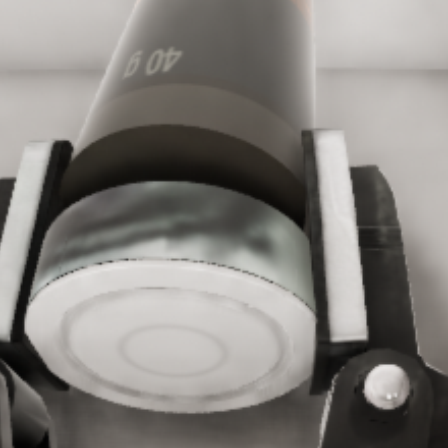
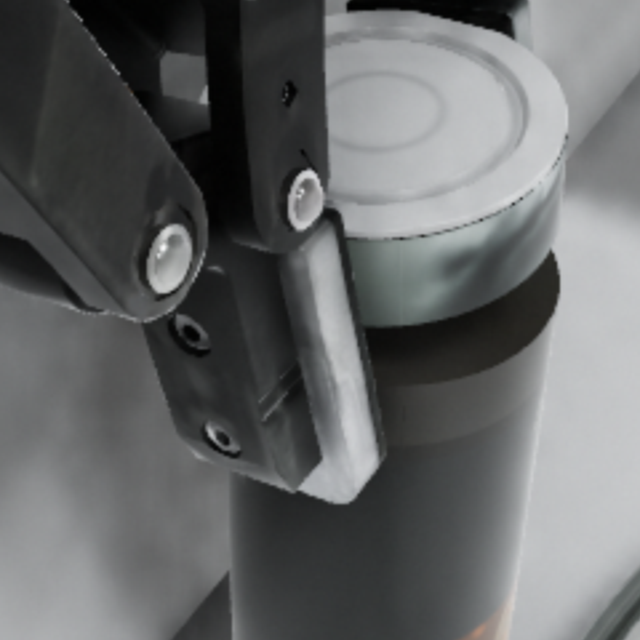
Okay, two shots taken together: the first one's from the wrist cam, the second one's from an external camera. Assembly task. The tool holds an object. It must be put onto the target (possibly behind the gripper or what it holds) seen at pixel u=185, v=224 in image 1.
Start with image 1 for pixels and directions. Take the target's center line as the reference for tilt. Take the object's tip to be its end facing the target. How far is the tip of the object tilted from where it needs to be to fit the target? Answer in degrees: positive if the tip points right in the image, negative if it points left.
-5°
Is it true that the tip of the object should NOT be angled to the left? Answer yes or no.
yes
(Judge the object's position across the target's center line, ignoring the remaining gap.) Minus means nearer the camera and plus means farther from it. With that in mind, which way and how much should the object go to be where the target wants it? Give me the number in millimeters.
-0.9 mm
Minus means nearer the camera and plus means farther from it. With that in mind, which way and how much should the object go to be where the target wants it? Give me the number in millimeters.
-0.9 mm
